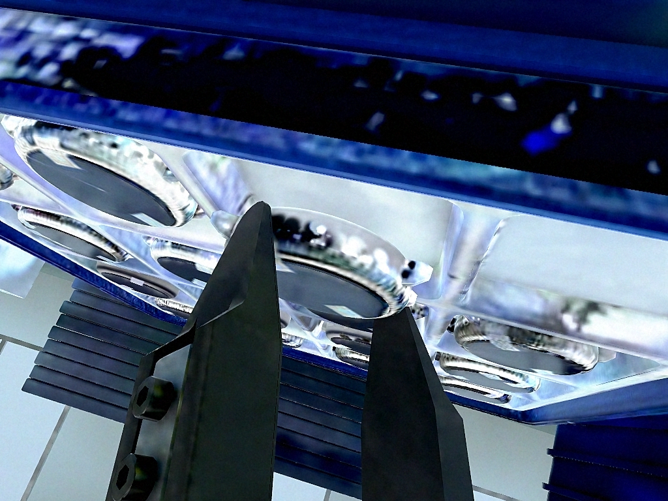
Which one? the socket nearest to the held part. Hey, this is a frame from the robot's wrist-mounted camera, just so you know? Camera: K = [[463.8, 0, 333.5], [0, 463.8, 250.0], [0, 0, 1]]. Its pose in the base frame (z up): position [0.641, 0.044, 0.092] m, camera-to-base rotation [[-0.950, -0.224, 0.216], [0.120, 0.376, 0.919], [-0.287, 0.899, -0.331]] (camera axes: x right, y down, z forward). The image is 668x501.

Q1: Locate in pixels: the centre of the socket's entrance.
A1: (331, 239)

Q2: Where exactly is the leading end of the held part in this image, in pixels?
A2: (325, 244)

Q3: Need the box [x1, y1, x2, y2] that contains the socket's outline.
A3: [172, 145, 470, 303]

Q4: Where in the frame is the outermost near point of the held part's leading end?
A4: (336, 210)

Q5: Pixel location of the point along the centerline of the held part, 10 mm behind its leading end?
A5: (314, 282)

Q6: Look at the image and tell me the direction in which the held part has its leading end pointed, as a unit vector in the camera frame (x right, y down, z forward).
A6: [0.27, -0.90, 0.34]

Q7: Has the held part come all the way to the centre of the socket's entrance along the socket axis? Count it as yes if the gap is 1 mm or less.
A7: yes

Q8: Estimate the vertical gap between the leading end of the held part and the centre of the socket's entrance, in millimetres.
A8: 0.8

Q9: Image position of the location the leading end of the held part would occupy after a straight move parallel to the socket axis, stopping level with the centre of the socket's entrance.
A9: (326, 241)

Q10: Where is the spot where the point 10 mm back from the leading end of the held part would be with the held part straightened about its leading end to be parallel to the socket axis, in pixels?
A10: (313, 282)

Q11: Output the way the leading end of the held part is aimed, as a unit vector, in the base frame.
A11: [0.02, 0.01, -1.00]

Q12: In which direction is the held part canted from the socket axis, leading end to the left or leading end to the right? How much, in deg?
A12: 1° left

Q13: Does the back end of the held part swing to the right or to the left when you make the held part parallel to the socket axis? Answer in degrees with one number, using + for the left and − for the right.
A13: 1

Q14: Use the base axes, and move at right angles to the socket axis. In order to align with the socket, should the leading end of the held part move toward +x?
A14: no

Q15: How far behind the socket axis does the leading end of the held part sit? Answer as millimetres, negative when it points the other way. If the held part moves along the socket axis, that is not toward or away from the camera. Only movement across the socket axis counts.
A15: 2.1

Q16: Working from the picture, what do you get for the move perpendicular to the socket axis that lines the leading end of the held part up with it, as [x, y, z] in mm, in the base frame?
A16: [-1.4, -1.9, 0.0]

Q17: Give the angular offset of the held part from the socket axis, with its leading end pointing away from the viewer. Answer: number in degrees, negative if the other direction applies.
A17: 1

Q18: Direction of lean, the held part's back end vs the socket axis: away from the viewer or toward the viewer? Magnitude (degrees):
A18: 1° toward
